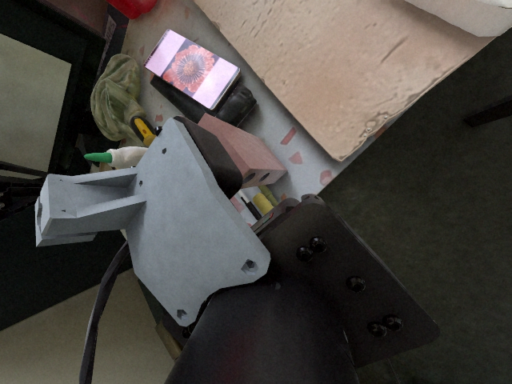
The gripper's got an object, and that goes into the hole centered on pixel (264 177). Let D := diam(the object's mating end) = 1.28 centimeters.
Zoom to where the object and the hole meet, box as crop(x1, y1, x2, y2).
crop(190, 140, 290, 240)
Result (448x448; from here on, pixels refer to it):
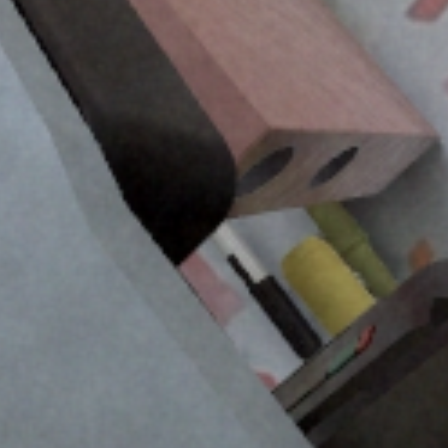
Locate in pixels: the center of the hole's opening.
(333, 167)
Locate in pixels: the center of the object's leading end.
(297, 250)
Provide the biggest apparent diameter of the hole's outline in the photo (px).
63
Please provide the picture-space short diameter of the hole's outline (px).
15
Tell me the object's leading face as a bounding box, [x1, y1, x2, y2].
[277, 234, 316, 266]
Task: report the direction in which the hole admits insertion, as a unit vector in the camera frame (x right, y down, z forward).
[-0.61, -0.77, 0.20]
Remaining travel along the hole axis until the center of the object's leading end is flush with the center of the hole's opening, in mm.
9.8 mm
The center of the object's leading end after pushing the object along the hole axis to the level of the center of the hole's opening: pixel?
(271, 217)
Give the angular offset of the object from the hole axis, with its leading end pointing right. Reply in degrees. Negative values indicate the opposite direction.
-1
